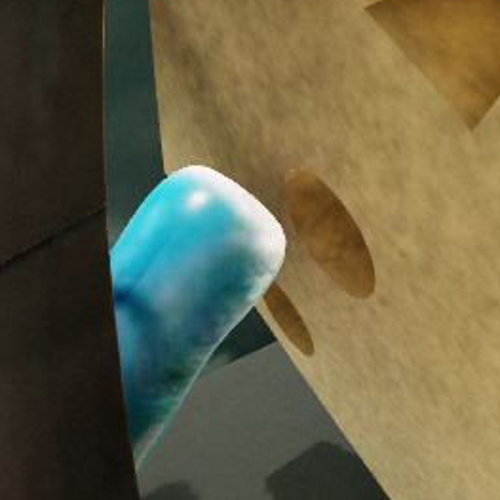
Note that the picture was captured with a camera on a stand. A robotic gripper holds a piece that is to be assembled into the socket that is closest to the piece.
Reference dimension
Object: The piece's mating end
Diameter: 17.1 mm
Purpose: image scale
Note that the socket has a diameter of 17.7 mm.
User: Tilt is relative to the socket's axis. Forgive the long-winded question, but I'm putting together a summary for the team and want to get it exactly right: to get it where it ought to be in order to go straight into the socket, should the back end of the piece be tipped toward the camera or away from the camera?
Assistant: Toward
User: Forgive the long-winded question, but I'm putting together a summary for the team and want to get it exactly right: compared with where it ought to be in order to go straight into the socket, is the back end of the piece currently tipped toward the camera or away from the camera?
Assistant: Away
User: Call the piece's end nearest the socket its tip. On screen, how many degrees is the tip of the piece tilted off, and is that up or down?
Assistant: 21°, up
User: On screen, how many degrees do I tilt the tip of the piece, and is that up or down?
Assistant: 21°, down
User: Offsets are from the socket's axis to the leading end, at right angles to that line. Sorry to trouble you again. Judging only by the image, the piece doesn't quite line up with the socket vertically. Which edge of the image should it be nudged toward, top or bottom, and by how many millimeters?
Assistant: Bottom, 9 mm
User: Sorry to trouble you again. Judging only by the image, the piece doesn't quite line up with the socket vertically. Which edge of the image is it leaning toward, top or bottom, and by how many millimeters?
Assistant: Top, 9 mm
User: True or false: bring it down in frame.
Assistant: True
